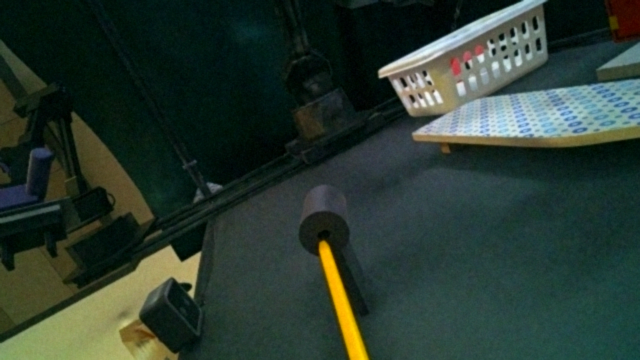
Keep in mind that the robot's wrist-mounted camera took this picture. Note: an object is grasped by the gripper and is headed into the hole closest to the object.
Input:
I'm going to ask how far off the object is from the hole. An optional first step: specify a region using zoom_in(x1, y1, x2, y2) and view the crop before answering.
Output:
zoom_in(270, 200, 370, 300)
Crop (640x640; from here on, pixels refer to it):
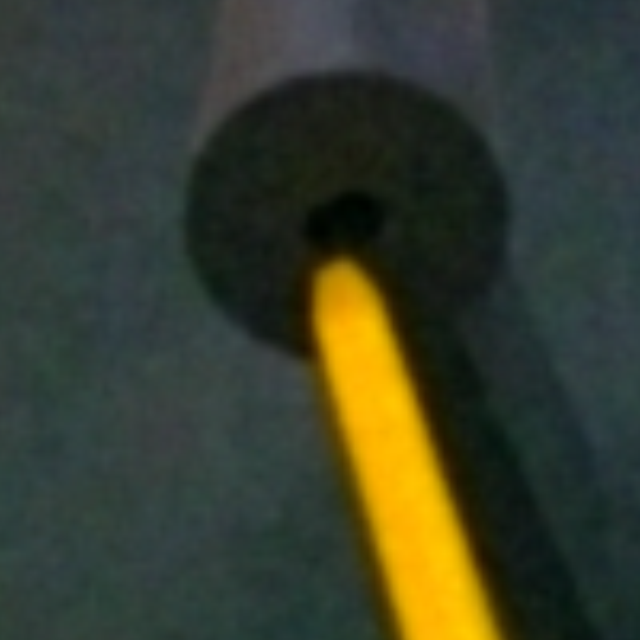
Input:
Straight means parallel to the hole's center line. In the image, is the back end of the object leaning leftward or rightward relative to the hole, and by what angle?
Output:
Rightward, 10°
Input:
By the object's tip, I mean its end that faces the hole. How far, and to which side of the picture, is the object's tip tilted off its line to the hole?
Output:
10° to the left
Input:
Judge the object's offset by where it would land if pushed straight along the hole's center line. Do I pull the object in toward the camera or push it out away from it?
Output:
Pull it in toward the camera, 4.3 mm.
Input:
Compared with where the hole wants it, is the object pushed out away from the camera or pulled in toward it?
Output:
Pushed out
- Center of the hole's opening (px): (345, 221)
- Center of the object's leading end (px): (333, 266)
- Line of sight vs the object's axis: 29°
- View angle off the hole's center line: 26°
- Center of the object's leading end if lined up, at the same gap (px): (345, 226)
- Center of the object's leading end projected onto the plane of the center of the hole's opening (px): (333, 261)
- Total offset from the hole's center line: 4.4 mm
